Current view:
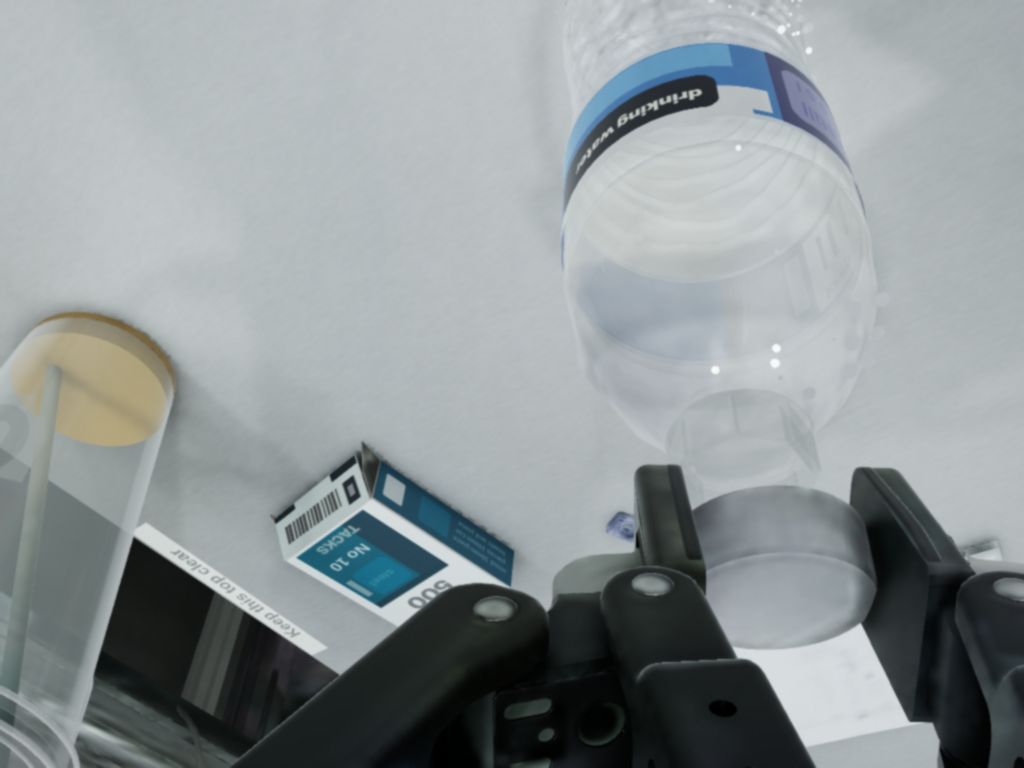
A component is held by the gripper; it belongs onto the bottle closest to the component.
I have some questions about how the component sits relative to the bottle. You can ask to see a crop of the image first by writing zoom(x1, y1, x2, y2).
zoom(580, 370, 910, 700)
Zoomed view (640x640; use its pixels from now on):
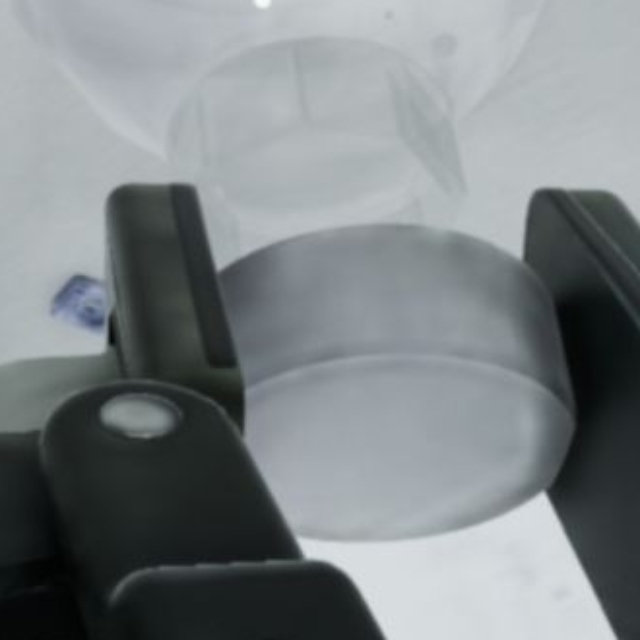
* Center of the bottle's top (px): [319, 215]
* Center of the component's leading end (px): [361, 325]
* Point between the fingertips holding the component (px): [352, 295]
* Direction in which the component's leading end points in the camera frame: [0.04, -0.75, 0.65]
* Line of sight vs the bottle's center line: 48°
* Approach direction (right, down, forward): [0.06, -0.67, 0.74]
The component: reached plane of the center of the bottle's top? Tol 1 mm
No
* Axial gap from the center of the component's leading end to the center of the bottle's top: 11.6 mm
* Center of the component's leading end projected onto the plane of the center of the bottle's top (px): [345, 217]
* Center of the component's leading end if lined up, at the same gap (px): [335, 323]
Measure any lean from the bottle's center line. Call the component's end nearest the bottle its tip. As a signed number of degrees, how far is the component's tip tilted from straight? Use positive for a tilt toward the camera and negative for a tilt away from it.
+7°
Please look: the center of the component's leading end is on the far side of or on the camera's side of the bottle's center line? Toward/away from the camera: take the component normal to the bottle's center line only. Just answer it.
Far side
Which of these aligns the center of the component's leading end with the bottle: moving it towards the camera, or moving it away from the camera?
Towards
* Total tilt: 7°
